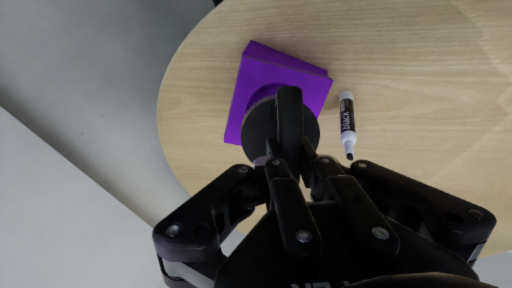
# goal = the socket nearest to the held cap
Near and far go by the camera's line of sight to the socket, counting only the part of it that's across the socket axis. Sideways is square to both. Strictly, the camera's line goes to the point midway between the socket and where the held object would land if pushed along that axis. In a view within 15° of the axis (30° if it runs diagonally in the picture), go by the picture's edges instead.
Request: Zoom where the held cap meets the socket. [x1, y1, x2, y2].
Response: [130, 10, 360, 240]
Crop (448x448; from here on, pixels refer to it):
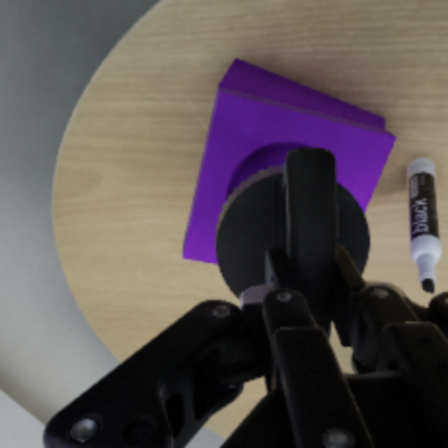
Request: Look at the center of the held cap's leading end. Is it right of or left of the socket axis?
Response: Left
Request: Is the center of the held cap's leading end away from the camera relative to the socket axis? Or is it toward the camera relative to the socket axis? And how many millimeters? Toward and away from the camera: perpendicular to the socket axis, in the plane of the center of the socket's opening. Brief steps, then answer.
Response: Leading end at (287, 236), socket at (282, 197)
Gap along the axis ≈ 73.7 mm
Pushed straight in, it lands at (265, 181)
Its miss has a component of 21.3 px toward the camera
Scale that way ≈ 1.47 px/mm
Offset = 21.3 / 1.47 = 14.5 mm
Answer: Toward, 14.5 mm
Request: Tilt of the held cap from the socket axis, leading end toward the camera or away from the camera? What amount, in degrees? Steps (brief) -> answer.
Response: If it were straight, the held cap would be seen about 30° from end-on
It's seen about 18° from end-on
Its tail end leans 30 - 18 = 12° toward the camera, so its leading end points away from the camera
Answer: Away, 12 degrees
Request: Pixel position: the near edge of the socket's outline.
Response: (260, 147)
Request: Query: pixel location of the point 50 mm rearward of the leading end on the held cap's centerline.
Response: (305, 273)
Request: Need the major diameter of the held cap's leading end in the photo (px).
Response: 144 px
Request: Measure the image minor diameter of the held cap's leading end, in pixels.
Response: 135 px
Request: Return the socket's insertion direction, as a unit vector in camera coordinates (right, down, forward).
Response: [-0.11, -0.50, 0.86]
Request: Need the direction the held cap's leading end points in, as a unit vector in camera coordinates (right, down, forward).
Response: [-0.05, -0.33, 0.94]
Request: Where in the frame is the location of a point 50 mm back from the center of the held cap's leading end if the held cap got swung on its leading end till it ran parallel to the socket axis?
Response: (311, 295)
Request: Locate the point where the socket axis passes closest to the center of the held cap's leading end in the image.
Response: (309, 254)
